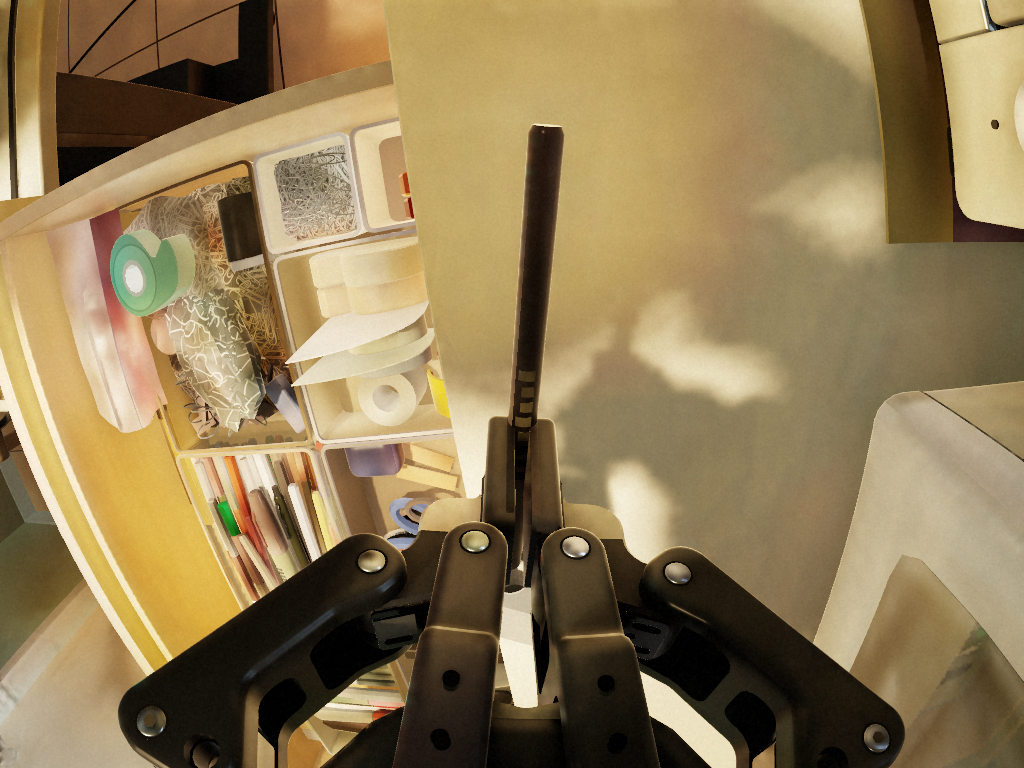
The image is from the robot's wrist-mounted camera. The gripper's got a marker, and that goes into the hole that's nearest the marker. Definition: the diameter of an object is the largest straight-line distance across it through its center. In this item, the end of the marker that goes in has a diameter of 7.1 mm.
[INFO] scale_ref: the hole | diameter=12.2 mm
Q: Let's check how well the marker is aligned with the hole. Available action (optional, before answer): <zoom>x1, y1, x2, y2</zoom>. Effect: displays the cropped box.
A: <zoom>460, 530, 560, 630</zoom>
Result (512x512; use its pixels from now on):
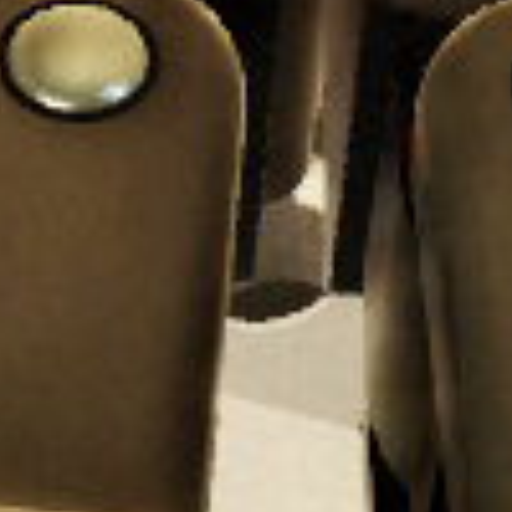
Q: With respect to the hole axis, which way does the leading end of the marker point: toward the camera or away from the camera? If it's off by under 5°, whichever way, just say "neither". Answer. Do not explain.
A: Toward
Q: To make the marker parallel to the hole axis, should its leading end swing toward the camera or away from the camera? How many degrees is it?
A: Away, 11.5°
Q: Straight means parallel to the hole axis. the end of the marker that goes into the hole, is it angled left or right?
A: left
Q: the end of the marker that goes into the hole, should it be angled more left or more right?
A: right
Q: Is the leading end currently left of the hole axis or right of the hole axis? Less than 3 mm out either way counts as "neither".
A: neither
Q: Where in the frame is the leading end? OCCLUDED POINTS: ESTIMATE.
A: (250, 226)
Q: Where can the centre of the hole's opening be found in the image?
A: (257, 233)
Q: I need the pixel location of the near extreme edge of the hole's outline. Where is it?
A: (275, 320)
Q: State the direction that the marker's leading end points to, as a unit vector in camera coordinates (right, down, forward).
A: [-0.06, 0.85, 0.53]
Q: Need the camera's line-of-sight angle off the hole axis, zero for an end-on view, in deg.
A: 24.5°
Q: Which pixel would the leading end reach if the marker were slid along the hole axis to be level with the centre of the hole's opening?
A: (252, 237)
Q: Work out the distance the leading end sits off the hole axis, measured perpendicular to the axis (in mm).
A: 0.4 mm
